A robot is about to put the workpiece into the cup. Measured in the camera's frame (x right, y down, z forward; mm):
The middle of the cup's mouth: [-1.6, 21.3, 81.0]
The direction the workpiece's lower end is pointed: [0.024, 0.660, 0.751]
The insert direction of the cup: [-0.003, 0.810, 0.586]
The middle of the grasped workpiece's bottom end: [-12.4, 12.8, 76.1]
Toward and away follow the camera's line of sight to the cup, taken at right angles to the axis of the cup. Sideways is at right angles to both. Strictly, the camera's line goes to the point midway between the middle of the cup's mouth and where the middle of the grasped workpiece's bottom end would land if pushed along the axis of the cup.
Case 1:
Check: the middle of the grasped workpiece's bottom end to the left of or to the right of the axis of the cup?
left

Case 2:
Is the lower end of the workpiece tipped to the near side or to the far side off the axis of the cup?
far side

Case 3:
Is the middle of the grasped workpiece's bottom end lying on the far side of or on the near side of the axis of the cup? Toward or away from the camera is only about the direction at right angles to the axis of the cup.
far side

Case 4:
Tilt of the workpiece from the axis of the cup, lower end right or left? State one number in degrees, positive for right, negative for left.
3
